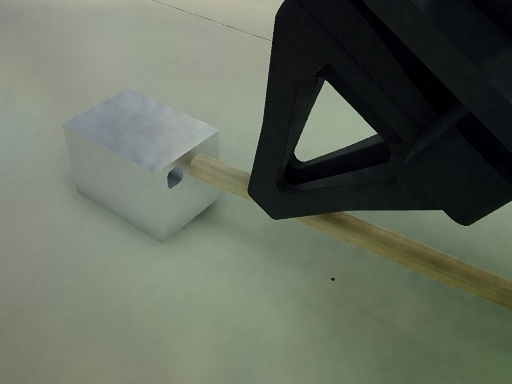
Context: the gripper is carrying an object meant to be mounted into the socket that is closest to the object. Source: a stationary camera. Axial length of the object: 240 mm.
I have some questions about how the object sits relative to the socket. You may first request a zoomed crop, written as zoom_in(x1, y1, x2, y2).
zoom_in(150, 100, 260, 210)
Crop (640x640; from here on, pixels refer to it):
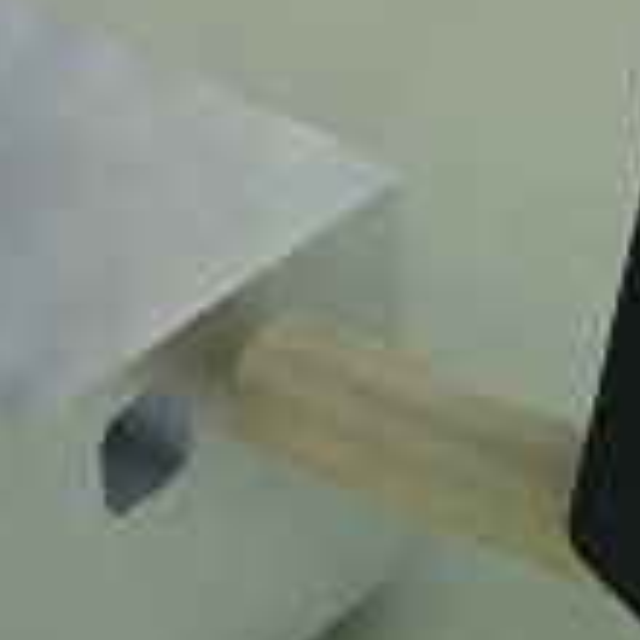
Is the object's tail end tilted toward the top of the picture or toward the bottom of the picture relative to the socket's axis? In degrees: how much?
Up, 3.9 degrees
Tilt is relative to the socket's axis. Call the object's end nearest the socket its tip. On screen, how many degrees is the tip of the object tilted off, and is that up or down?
3.9°, down
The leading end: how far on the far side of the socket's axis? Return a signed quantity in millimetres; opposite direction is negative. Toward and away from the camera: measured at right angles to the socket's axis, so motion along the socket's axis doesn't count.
4.2
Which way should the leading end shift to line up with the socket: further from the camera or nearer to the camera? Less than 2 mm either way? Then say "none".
Nearer
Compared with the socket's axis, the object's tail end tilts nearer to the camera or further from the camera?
Further
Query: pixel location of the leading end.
[261, 373]
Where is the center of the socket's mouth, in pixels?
[146, 446]
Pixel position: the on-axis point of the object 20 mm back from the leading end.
[533, 486]
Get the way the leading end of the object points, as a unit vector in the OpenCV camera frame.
[-0.87, -0.37, 0.32]
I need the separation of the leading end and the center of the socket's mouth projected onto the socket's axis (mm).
2.4 mm
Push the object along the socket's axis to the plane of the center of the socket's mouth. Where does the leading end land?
[233, 358]
